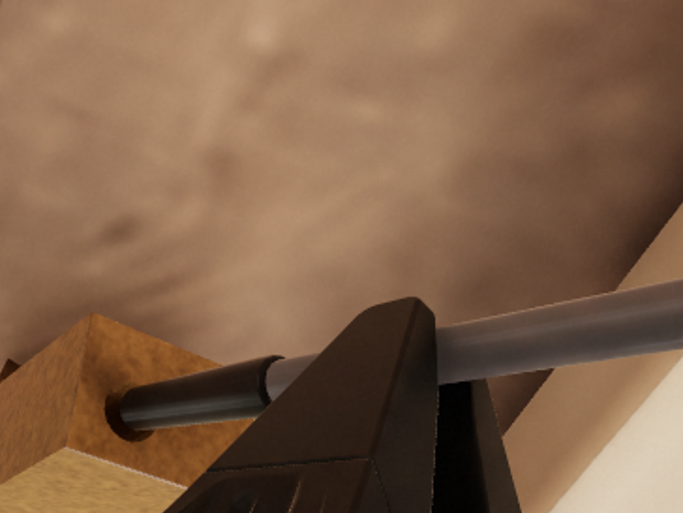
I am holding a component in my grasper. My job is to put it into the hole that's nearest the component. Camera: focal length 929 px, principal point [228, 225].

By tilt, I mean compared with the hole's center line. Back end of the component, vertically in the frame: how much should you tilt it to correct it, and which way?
11.1°, up
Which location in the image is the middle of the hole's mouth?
[131, 411]
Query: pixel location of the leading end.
[133, 409]
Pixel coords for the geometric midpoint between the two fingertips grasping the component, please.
[431, 332]
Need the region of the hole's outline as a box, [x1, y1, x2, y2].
[104, 382, 157, 442]
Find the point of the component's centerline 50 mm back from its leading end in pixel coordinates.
[311, 378]
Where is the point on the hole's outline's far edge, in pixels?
[153, 398]
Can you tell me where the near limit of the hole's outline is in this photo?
[108, 425]
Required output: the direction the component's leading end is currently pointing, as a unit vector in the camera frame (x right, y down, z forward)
[-0.63, 0.24, 0.74]
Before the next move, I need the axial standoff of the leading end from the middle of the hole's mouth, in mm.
2 mm
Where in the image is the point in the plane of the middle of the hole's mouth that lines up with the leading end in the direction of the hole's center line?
[129, 411]
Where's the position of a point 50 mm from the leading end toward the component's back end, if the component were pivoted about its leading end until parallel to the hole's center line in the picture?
[292, 317]
